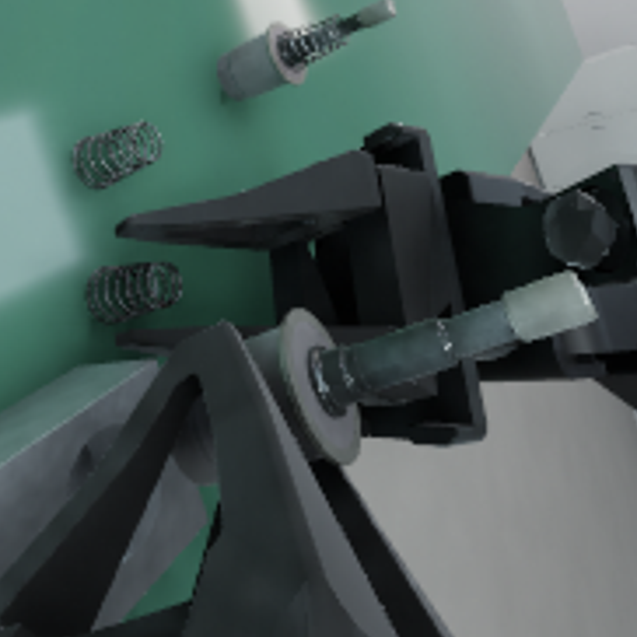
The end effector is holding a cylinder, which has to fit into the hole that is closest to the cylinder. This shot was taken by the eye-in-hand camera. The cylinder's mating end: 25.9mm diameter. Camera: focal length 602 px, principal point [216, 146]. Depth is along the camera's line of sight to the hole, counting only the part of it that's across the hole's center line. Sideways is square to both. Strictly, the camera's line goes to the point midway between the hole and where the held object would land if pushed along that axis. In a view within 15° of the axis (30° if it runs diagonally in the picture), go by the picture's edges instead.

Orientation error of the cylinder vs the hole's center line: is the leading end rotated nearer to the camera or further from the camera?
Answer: nearer
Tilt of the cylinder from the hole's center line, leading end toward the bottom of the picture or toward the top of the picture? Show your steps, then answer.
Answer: Leading end at [195, 425]
50 mm back along its center line: [404, 354]
If it were straight, that would be at [407, 423]
The difference has a component of 72.9 px toward the top of the picture
At about 5.88 px/mm, that's 72.9 / 5.88 = 12.4 mm
Its back end leans asin(12.4 / 50) = 14° that way, so its leading end points toward the bottom of the picture
=> down
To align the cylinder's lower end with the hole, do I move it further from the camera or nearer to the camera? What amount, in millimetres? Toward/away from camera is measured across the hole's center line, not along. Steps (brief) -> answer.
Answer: Leading end at [195, 425], hole at [117, 491]
Gap along the axis ≈ 23.4 mm
Pushed straight in, it lands at [125, 425]
Its miss has a component of 2.1 px further from the camera
Scale that way ≈ 3.15 px/mm
Offset = 2.1 / 3.15 = 0.7 mm
=> nearer, 0.7 mm
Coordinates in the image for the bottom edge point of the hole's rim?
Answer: [109, 566]
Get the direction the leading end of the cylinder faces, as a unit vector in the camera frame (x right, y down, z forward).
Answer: [-0.81, 0.44, 0.37]
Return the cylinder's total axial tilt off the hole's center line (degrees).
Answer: 16°
